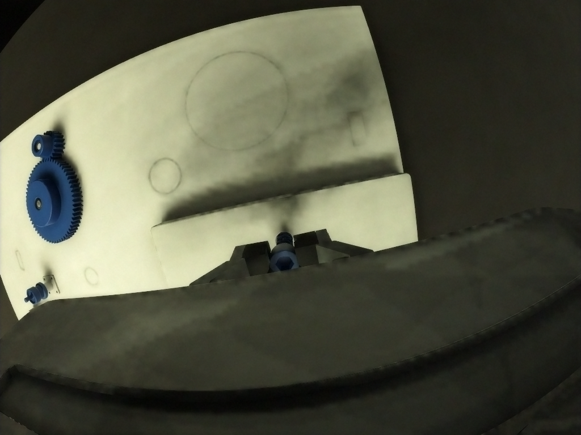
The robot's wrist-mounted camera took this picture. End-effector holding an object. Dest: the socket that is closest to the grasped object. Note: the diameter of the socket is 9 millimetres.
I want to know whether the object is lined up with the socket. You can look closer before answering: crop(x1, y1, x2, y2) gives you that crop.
crop(240, 190, 340, 290)
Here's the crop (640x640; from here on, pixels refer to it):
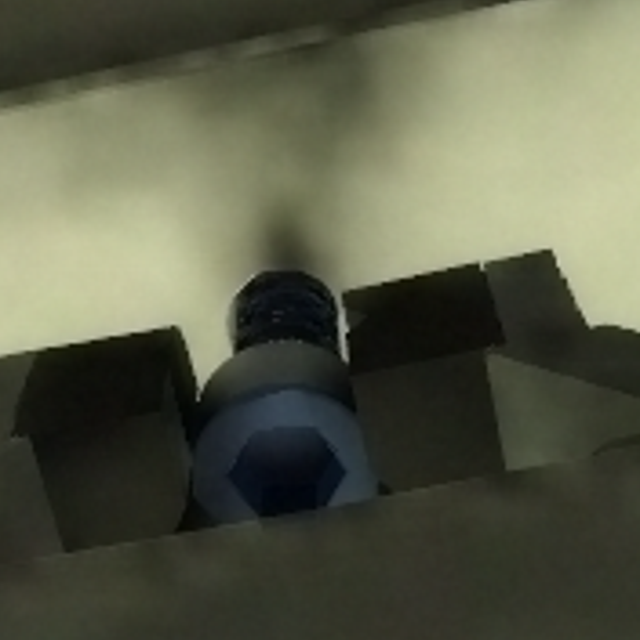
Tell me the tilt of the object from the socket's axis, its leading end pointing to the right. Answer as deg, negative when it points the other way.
0
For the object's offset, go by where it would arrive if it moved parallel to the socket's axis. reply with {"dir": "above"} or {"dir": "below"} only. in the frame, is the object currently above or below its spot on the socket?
{"dir": "above"}
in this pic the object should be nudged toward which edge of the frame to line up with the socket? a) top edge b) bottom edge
b
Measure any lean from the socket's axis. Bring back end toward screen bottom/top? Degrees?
Toward screen top, 7°
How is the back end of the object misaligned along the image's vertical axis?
Tilted down
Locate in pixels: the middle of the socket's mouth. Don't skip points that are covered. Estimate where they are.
(283, 324)
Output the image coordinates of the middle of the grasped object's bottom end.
(287, 314)
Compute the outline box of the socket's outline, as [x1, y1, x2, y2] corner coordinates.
[228, 271, 338, 375]
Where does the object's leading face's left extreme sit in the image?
(235, 314)
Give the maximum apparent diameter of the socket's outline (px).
110
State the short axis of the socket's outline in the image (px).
105
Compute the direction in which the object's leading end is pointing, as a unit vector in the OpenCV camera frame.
[-0.01, -0.30, 0.95]
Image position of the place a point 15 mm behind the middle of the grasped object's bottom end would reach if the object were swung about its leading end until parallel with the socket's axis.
(286, 367)
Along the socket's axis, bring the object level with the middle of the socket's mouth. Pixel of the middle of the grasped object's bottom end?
(287, 303)
